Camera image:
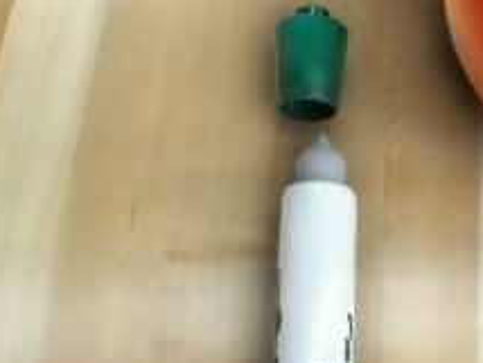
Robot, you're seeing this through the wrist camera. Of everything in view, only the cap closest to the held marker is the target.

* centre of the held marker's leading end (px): (321, 132)
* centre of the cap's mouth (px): (308, 110)
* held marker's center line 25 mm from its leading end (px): (318, 232)
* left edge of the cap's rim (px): (279, 109)
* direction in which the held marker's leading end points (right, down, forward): [0.04, -0.90, 0.44]
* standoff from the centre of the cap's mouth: 5.7 mm
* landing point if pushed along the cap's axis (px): (322, 110)
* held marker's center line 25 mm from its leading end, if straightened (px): (317, 232)

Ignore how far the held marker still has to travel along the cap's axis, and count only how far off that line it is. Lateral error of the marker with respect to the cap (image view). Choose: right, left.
Right

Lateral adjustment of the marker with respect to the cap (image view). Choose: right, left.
Left

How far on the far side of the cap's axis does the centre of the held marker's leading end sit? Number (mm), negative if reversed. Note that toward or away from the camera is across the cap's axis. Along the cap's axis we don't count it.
-0.1

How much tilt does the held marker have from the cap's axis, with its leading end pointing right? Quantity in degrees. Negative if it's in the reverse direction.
-0.1
